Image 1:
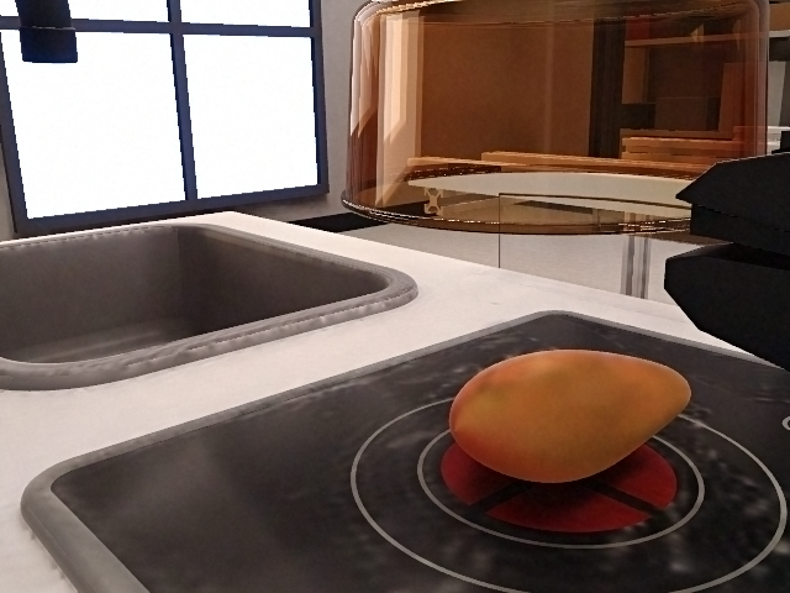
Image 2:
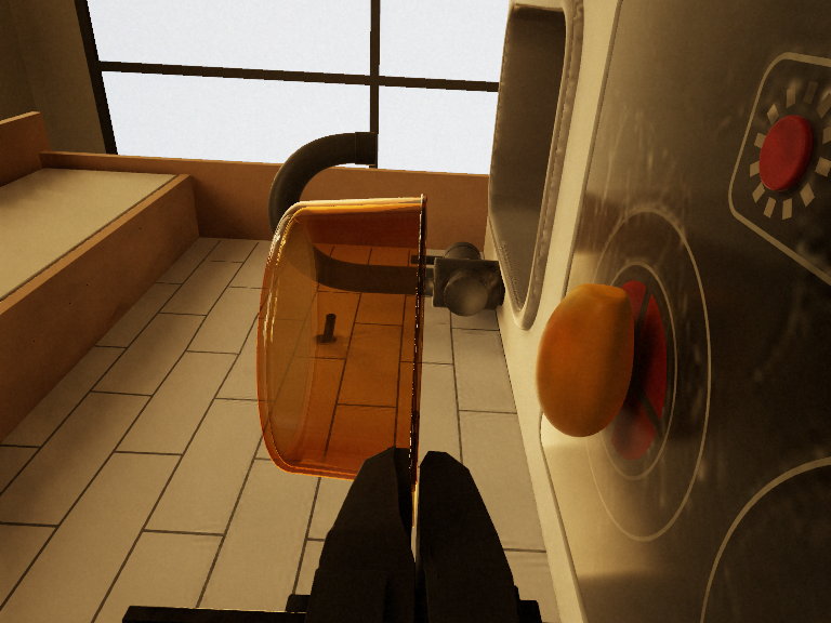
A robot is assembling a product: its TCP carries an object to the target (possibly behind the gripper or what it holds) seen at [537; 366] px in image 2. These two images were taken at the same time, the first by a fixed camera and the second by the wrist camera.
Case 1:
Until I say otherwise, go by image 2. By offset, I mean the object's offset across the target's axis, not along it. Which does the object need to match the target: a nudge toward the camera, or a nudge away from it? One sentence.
It needs a nudge toward the camera.
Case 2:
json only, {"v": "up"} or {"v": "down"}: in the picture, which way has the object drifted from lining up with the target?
{"v": "up"}
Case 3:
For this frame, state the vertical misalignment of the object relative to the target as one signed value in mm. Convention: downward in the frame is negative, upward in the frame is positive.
+5.5 mm
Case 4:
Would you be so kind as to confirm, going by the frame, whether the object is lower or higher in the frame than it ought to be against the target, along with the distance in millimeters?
Higher, 5.5 mm
